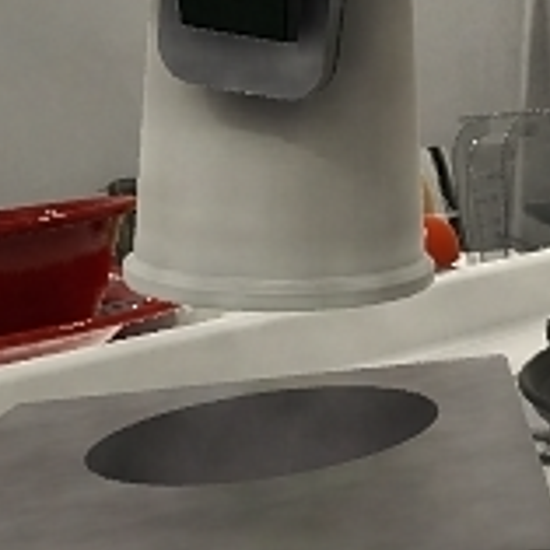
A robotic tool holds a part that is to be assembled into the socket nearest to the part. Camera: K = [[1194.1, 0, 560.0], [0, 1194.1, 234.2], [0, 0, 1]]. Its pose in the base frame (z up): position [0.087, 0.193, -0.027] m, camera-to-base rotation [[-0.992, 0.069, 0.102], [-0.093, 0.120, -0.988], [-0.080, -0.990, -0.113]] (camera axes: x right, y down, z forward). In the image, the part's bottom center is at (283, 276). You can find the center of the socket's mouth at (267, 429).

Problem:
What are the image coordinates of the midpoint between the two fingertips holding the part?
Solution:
(288, 84)

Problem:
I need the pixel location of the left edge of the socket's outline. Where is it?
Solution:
(86, 454)

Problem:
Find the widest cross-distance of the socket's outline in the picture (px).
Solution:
358

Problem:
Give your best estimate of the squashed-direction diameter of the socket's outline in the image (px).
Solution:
86

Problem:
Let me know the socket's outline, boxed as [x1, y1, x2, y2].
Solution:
[84, 386, 438, 485]

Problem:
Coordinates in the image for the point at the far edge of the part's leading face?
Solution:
(279, 248)

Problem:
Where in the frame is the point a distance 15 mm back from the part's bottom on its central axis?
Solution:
(284, 178)

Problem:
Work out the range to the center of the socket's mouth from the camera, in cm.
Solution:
18.1 cm

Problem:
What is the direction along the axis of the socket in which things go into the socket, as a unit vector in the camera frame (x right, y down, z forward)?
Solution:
[0.08, 0.99, 0.11]

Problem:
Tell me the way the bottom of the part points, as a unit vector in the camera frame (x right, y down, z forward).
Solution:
[-0.05, 0.98, 0.17]

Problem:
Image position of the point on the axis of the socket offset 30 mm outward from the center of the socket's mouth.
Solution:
(244, 224)

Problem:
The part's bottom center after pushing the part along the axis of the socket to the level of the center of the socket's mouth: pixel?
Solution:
(297, 410)

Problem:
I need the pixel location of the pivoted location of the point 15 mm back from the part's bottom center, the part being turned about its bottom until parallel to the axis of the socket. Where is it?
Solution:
(272, 178)

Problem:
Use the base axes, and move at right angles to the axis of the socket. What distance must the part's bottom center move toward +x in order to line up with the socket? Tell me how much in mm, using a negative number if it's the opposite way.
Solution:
+1.3

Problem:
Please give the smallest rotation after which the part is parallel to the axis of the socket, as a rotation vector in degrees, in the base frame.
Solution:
[3, 8, 0]

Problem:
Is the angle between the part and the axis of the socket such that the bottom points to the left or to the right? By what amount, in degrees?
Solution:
6 degrees left

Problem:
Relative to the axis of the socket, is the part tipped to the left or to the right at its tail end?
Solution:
right

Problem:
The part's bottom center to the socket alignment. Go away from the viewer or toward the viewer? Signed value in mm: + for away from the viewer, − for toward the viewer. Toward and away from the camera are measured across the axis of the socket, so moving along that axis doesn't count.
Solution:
-9.1

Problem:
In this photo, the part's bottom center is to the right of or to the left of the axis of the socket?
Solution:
right

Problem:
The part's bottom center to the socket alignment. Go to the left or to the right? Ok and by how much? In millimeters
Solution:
4.6 mm left

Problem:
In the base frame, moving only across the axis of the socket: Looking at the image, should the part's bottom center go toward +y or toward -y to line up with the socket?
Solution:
+y

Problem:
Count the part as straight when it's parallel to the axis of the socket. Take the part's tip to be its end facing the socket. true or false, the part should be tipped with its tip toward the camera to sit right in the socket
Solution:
true
